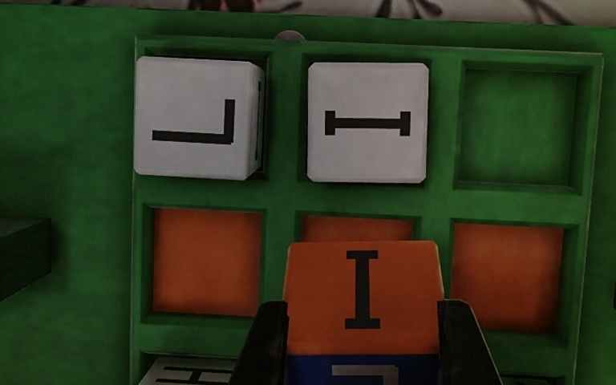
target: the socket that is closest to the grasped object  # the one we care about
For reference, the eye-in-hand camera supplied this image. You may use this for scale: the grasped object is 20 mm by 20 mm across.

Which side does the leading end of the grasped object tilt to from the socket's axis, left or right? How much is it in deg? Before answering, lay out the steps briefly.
Leading end at (363, 291)
10 mm back along its center line: (364, 343)
If it were straight, that would be at (366, 311)
The difference has a component of 1.7 px left
At about 7.69 px/mm, that's 1.7 / 7.69 = 0.2 mm
Its rear end leans asin(0.2 / 10) = 1° that way, so its leading end points right
So: 1 degree right
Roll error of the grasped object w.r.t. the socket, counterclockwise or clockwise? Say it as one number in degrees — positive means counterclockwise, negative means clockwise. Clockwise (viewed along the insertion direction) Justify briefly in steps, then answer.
Across its leading end, its midline runs from (294, 292) to (434, 291)
Matched to the socket, that would run from (293, 287) to (433, 295)
So it's rolled about 5° counterclockwise
So: 5
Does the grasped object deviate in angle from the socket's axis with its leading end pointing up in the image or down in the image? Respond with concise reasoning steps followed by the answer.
Leading end at (363, 291)
10 mm back along its center line: (364, 343)
If it were straight, that would be at (366, 311)
The difference has a component of 35.1 px down in the image
At about 7.44 px/mm, that's 35.1 / 7.44 = 4.7 mm
Its rear end leans asin(4.7 / 10) = 28° that way, so its leading end points up in the image
So: up
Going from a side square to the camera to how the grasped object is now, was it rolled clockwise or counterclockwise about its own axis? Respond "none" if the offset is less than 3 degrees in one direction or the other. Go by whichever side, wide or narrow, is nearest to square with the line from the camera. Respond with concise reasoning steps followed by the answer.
Across its leading end, its midline runs from (294, 292) to (434, 291)
Square to the camera, that would run from (294, 291) to (434, 291)
So it's rolled about 1° counterclockwise
So: none
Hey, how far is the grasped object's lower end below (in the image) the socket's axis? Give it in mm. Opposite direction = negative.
-5.9
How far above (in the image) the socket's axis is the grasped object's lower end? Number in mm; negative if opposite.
5.9
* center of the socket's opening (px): (355, 275)
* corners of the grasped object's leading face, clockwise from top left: (288, 237), (437, 235), (432, 340), (299, 341)
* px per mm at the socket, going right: 5.2
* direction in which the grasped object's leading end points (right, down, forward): [0.06, -0.57, 0.82]
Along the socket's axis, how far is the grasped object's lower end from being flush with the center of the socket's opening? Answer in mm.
Can't tell exactly from nearly end-on: probably 28 to 43 mm. A side view would help.
